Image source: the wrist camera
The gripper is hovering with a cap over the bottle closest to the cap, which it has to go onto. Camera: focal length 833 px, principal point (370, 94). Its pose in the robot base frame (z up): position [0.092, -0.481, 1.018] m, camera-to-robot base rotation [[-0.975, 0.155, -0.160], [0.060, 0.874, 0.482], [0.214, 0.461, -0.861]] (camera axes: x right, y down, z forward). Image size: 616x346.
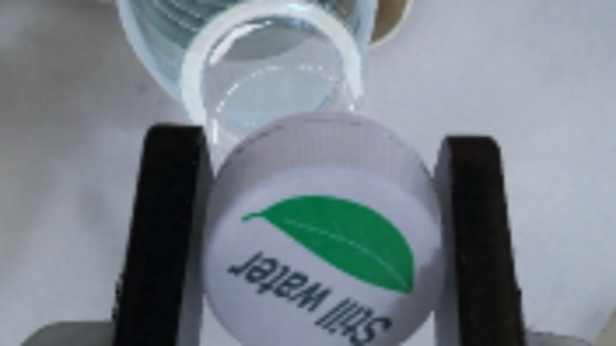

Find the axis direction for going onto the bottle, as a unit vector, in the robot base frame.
[0.00, 0.00, -1.00]

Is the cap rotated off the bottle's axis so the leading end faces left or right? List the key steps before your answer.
Leading end at (323, 212)
10 mm back along its center line: (324, 252)
If it were straight, that would be at (336, 255)
The difference has a component of 10.7 px left
At about 7.52 px/mm, that's 10.7 / 7.52 = 1.4 mm
Its tail end leans asin(1.4 / 10) = 8° that way, so its leading end points right
Answer: right

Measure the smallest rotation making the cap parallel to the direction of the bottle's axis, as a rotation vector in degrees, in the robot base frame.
[-5, -9, 0]

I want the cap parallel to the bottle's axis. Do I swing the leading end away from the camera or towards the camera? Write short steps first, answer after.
If it were straight, the cap would be seen about 37° from end-on
It's seen about 32° from end-on
Its tail end leans 37 - 32 = 5° towards the camera, so its leading end points away from the camera
Answer: towards

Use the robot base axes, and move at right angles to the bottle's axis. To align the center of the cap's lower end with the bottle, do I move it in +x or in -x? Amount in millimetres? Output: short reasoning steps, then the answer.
Move right ≈ -2.4 mm, along [-0.99, -0.12, 0.00]
Move away from the camera ≈ -1.6 mm, along [-0.12, 0.99, 0.00]
x: -2.4 × -0.99 + -1.6 × -0.12 = 2.6 mm
Answer: 2.6 mm +x

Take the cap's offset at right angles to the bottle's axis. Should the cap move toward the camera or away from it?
toward
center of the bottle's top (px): (285, 128)
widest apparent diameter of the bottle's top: 153 px
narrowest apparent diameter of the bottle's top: 130 px
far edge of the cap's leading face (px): (346, 302)
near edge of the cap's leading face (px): (299, 111)
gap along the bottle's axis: 22.9 mm
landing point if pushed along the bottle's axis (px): (301, 132)
